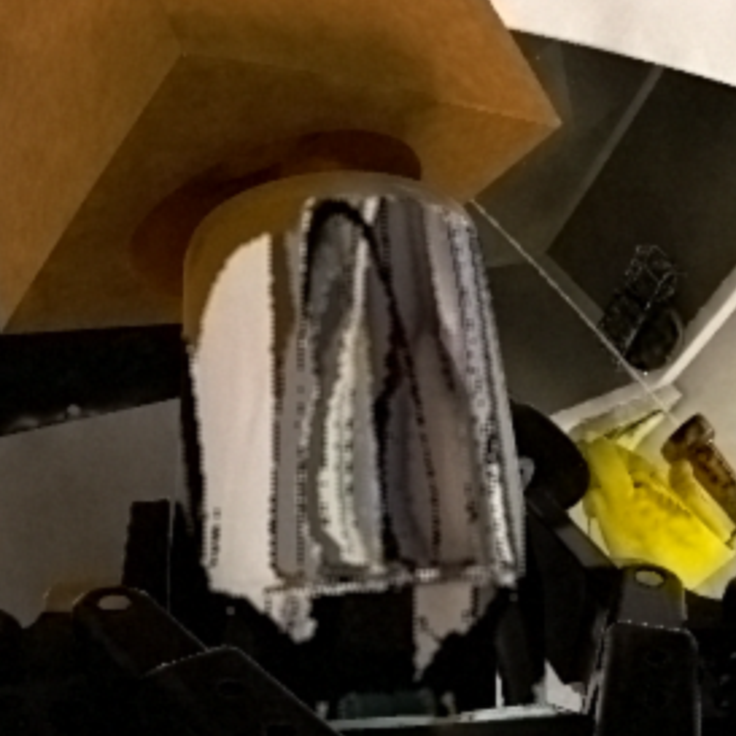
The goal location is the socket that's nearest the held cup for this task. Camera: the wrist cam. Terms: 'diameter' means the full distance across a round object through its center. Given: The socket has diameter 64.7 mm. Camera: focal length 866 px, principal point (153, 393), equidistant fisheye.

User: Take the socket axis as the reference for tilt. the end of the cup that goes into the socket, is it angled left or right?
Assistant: right
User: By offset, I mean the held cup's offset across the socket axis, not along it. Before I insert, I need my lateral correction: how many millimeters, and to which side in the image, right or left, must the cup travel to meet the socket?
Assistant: 9.4 mm, left
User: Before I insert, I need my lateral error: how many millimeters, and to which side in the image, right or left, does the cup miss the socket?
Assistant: 9.4 mm, right
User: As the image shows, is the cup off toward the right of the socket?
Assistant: Yes
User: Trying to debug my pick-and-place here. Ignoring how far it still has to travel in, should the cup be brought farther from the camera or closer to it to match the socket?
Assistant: Farther
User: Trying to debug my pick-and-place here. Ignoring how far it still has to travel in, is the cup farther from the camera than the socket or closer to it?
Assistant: Closer
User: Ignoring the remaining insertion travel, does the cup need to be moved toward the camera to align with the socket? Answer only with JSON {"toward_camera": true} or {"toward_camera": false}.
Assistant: {"toward_camera": false}
